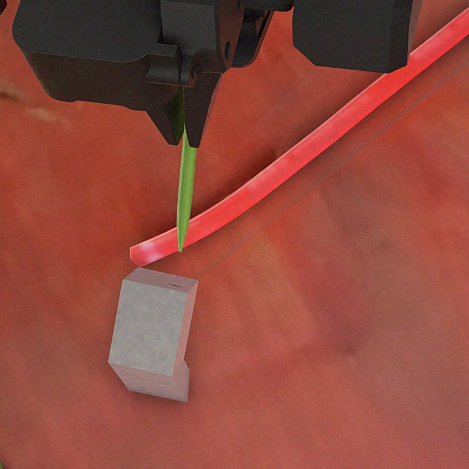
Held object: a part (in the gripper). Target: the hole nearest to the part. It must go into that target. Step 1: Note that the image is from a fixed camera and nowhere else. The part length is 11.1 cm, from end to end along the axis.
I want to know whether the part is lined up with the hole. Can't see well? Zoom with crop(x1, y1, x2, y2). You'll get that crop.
crop(110, 170, 250, 310)
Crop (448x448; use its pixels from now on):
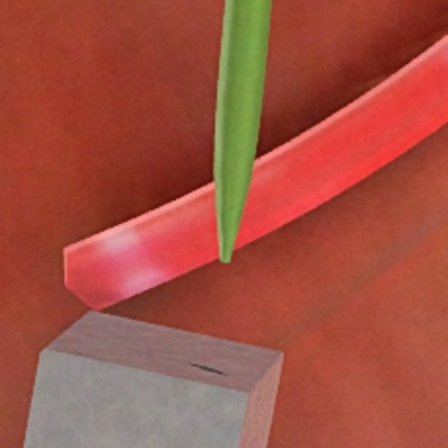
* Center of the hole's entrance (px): [209, 369]
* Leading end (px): [224, 263]
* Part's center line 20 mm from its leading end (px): [237, 120]
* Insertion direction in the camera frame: [-0.19, 0.97, 0.18]
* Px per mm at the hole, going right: 7.3
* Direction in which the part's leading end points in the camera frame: [-0.10, 0.97, 0.20]
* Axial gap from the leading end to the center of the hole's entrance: 15.7 mm
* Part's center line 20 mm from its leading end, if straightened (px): [250, 121]
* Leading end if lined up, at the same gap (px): [229, 260]
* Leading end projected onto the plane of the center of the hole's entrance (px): [204, 372]
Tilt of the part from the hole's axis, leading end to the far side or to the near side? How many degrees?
1° to the far side
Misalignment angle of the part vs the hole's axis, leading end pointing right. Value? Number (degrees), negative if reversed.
5
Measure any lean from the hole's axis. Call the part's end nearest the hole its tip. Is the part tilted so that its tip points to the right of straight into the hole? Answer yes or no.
yes
